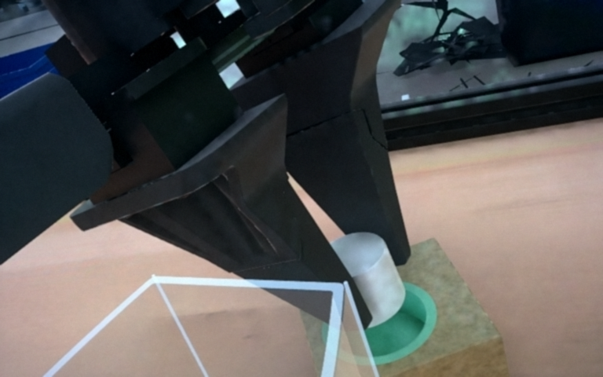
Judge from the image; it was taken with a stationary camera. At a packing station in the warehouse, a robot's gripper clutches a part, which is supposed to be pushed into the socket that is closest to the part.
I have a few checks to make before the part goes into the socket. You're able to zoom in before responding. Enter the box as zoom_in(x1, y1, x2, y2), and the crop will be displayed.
zoom_in(270, 187, 460, 377)
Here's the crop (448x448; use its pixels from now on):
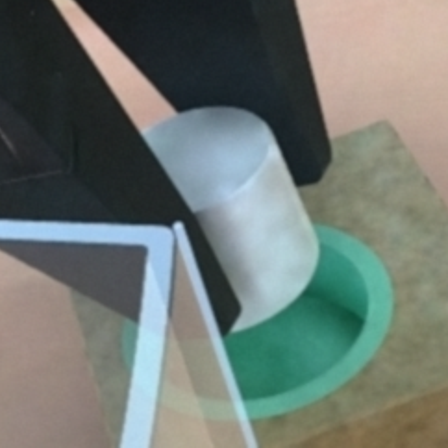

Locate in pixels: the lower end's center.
[231, 271]

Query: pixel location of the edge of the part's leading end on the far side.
[215, 219]

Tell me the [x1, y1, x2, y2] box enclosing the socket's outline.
[144, 236, 368, 400]

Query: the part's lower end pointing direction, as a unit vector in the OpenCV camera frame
[0.36, 0.82, 0.44]

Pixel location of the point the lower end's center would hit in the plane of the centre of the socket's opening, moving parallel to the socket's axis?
[238, 293]

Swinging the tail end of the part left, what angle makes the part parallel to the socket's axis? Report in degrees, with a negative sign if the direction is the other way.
-4

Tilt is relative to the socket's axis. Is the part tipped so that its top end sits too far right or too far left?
left

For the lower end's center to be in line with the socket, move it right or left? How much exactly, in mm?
1.1 mm right

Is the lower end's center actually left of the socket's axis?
Yes

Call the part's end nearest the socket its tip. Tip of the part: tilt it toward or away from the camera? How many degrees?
Away, 3°

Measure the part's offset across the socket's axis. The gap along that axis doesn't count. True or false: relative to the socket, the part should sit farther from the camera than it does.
False
